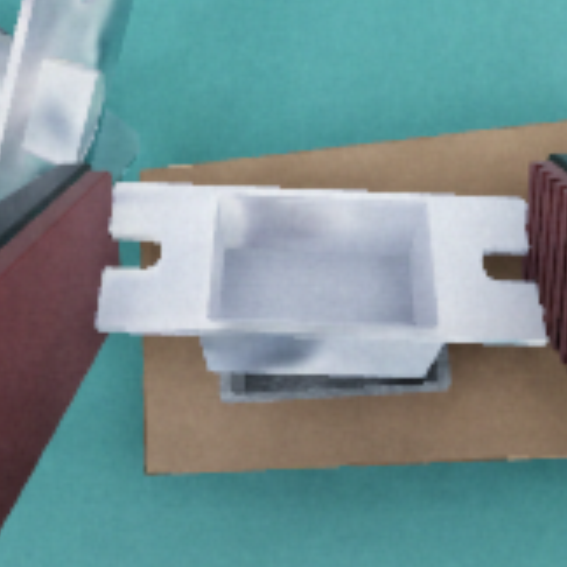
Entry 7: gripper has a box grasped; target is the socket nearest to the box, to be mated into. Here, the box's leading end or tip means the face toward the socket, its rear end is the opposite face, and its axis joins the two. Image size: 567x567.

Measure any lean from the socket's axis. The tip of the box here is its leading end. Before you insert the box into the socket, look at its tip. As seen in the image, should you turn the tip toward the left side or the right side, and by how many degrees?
The right side, 14 degrees
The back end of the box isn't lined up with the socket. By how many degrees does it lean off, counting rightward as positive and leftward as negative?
+14°
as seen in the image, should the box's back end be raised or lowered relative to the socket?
it should be lowered.
